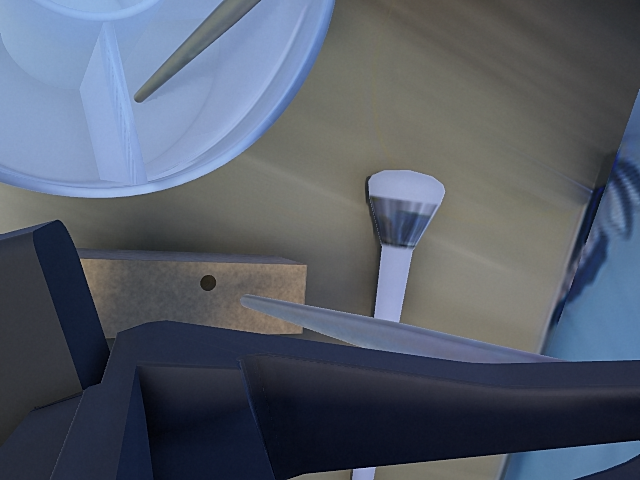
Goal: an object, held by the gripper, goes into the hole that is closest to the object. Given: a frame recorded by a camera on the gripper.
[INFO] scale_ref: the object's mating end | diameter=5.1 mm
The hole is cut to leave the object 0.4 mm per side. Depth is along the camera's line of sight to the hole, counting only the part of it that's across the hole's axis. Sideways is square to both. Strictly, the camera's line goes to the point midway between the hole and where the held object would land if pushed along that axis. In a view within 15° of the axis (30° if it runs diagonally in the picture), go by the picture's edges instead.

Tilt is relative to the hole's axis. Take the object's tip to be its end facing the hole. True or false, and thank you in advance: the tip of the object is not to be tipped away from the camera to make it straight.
False

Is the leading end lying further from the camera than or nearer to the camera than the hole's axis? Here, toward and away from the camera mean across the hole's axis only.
Further

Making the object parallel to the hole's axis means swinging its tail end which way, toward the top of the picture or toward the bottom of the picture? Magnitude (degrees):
Down, 6°

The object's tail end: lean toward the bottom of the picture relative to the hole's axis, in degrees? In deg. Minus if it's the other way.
-6

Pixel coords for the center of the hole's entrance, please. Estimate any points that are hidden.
(208, 282)

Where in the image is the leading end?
(244, 299)

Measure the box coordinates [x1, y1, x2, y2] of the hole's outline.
[200, 274, 216, 291]

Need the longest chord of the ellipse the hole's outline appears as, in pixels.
17 px

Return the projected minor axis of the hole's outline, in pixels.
16 px

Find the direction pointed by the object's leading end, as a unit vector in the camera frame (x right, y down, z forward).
[-0.54, -0.03, 0.84]

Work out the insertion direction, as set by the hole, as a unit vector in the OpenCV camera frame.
[-0.42, -0.07, 0.91]

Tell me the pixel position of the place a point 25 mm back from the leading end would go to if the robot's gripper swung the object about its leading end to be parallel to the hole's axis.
(271, 314)

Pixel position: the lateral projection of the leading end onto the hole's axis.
(234, 297)

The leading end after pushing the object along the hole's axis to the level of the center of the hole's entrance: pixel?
(216, 284)
